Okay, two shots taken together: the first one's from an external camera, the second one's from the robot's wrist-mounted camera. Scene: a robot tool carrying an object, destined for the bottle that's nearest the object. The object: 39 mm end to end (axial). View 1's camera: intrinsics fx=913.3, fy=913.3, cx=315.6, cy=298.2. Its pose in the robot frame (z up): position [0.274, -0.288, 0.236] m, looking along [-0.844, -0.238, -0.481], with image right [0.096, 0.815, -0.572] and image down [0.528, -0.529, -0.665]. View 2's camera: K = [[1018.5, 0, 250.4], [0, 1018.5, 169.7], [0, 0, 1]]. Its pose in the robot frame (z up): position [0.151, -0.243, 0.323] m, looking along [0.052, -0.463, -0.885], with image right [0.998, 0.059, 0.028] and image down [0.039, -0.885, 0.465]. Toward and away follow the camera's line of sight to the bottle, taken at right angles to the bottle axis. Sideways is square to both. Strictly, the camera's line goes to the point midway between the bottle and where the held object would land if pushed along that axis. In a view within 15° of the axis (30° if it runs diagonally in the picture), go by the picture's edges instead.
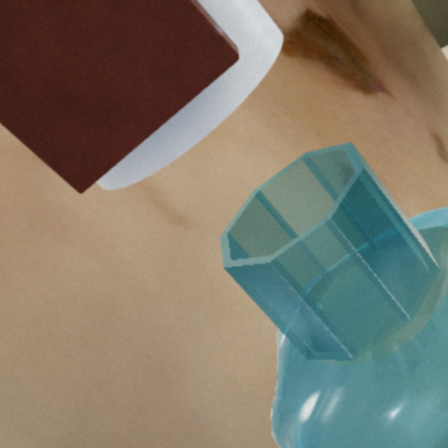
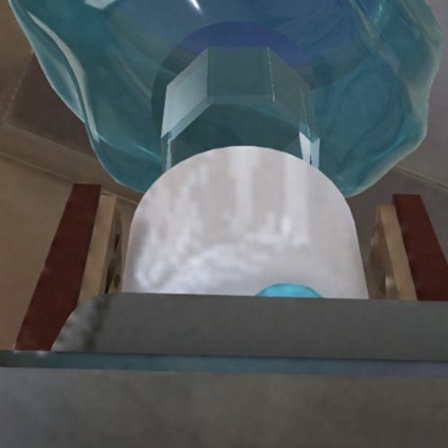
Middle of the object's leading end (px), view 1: (188, 107)
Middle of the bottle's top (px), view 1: (288, 203)
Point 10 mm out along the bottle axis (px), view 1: (245, 151)
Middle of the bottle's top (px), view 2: (240, 167)
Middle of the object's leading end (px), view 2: (243, 247)
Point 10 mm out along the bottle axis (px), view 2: (241, 199)
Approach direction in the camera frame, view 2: [-0.03, -0.46, 0.88]
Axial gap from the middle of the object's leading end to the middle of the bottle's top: 19 mm
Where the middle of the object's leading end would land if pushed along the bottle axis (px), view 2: (240, 179)
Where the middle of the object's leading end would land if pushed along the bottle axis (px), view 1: (276, 212)

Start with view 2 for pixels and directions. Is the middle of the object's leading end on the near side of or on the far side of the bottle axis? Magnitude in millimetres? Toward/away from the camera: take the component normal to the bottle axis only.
Far side, 2 mm

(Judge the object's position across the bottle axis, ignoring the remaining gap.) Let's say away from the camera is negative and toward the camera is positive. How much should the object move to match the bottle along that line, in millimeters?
+2 mm
